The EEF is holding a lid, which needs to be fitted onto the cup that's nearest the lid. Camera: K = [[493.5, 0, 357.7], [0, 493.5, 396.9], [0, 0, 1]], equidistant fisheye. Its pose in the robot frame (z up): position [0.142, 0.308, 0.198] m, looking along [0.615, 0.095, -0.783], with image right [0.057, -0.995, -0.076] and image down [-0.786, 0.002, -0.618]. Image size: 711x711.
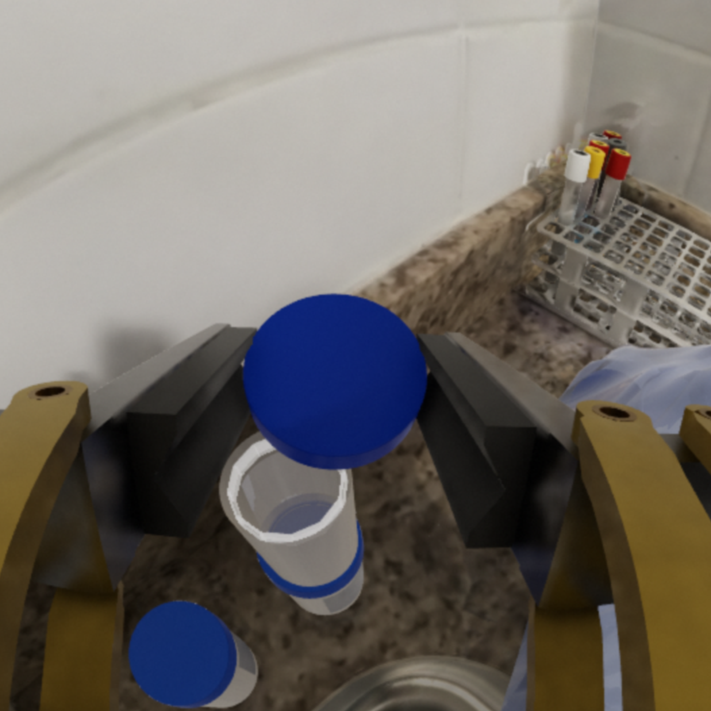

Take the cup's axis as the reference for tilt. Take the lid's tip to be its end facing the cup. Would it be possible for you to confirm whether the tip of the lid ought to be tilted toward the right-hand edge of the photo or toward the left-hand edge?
It ought to be tilted toward the right-hand edge.
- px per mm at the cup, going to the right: 3.1

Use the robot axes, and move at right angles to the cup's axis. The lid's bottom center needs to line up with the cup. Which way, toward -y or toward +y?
+y

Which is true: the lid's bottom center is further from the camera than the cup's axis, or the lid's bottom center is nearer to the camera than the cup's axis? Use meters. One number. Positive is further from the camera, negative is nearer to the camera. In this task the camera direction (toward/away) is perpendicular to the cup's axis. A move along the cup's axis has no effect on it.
0.000

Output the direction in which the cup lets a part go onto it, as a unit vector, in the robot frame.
[0.00, 0.00, -1.00]

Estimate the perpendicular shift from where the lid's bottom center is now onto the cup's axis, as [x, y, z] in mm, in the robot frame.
[-7.6, 19.9, 0.0]
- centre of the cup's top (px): [285, 482]
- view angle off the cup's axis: 31°
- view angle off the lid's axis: 27°
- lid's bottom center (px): [334, 385]

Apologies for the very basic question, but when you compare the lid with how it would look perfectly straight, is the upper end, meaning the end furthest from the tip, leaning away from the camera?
No

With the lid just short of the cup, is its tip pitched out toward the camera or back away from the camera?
Back away from the camera
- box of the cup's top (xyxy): [227, 433, 344, 538]
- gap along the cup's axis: 0.040 m
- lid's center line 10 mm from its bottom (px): [335, 367]
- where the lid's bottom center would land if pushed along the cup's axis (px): [348, 463]
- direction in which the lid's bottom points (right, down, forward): [-0.07, 0.43, 0.90]

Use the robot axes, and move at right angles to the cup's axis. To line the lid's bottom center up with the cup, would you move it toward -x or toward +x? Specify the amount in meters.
-x, 0.008 m
